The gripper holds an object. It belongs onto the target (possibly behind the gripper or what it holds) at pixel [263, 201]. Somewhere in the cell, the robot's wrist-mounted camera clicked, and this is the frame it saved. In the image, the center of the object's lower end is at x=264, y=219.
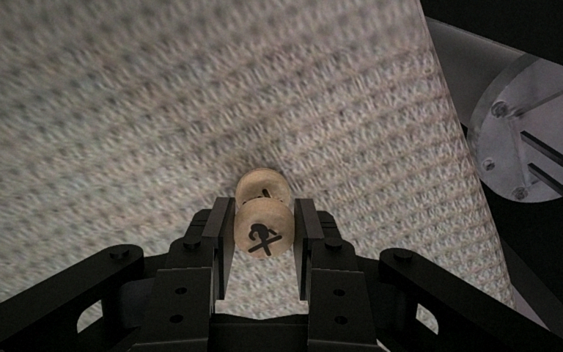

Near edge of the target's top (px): x=261, y=178
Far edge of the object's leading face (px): x=267, y=241
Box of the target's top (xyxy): [237, 178, 289, 222]
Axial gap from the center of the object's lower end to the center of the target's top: 19 mm
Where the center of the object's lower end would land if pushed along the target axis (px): x=262, y=195
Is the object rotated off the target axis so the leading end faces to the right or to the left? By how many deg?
Right, 5.0°
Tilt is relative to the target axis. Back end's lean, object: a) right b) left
b
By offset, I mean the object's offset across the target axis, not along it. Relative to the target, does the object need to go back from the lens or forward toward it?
Back from the lens, 4 mm.
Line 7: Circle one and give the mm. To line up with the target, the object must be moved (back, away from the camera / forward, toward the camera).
Back, away from the camera, 4 mm
